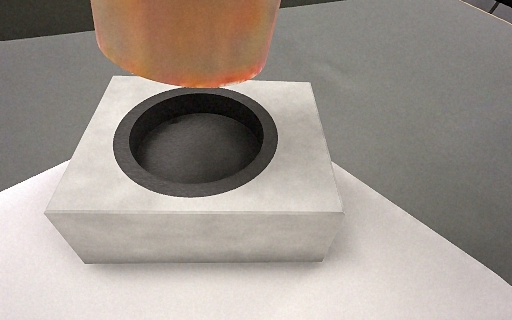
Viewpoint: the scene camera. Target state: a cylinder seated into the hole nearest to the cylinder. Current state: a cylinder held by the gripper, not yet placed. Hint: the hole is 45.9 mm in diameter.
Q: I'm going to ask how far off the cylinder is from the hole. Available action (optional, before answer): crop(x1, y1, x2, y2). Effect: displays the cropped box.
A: crop(50, 0, 320, 270)
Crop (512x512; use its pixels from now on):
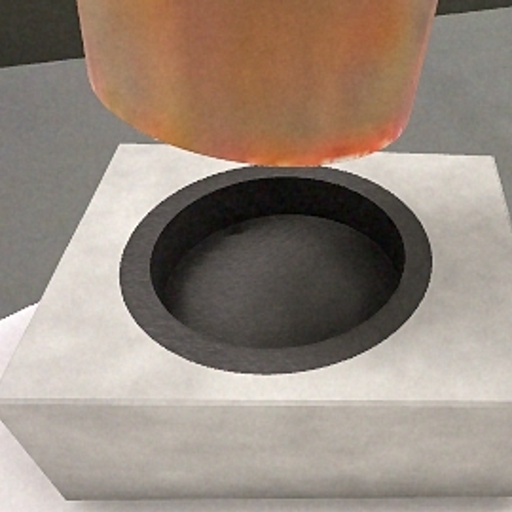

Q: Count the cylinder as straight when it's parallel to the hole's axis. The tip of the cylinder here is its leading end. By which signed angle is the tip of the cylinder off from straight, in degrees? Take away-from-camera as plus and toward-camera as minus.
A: -2°

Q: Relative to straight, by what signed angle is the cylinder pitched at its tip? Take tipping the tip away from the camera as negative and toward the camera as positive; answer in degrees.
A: +2°

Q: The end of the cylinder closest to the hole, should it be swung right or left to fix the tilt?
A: It should be swung right.

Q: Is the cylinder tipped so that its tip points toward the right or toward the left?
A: Its tip points toward the left.
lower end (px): (259, 83)
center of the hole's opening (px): (281, 250)
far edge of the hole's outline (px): (273, 177)
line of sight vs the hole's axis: 48°
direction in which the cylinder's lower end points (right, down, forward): [-0.20, 0.71, 0.68]
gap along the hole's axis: 0.0322 m
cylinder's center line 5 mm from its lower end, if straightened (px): (255, 49)
